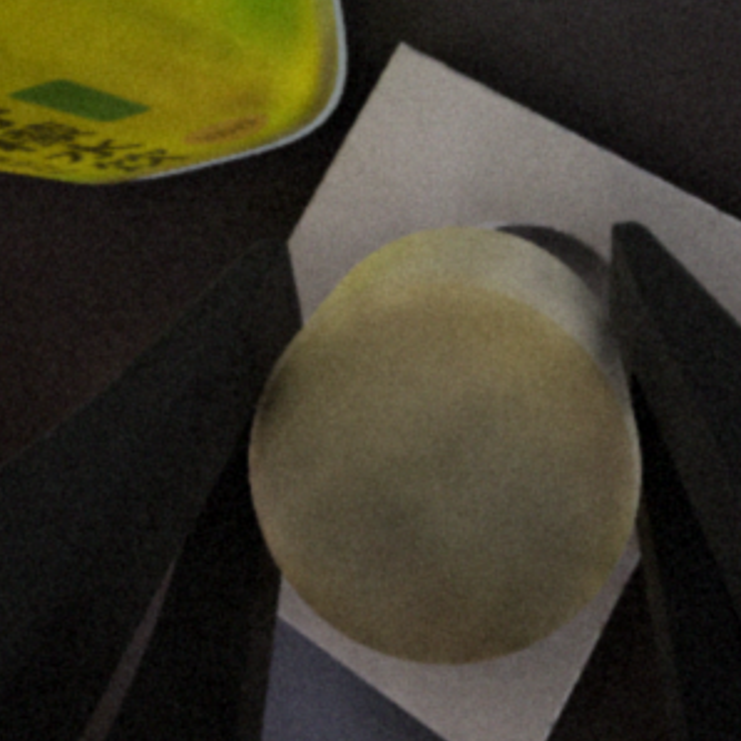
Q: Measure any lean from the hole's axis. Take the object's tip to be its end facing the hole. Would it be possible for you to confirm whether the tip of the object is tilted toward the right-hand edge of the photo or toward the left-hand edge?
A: It is tilted toward the left-hand edge.

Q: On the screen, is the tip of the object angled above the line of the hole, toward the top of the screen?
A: Yes
